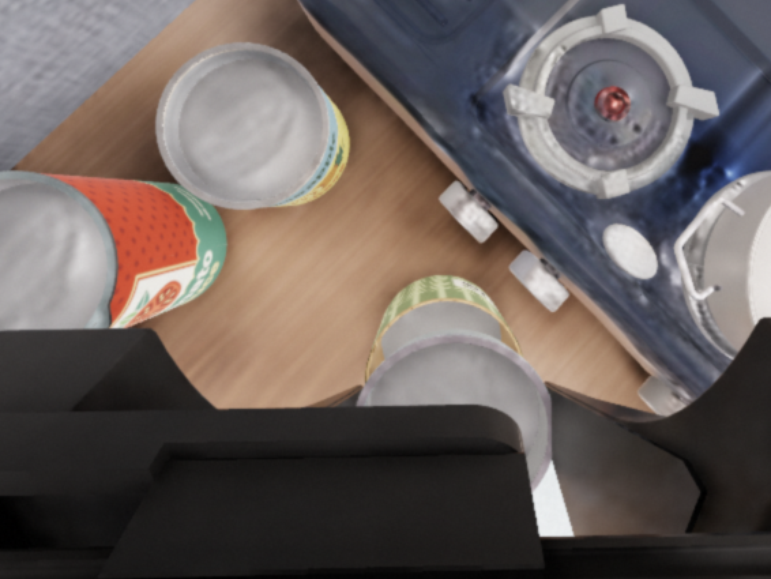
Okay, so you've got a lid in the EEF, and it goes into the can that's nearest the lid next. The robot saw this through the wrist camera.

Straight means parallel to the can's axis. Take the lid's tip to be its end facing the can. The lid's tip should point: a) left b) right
a
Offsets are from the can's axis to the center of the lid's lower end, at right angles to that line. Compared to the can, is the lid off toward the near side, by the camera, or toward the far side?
Toward the far side, 1.7 mm.
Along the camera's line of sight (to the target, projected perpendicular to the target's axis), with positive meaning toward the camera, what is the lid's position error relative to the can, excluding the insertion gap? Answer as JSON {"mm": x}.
{"mm": -1.7}
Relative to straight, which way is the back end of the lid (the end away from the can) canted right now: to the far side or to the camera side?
Far side
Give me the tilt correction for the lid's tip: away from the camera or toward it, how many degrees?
Away from the camera, 6°
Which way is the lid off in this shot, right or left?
It's off to the right.
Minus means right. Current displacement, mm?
-1.0 mm
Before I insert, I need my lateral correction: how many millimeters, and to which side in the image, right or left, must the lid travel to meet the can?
1.0 mm, left
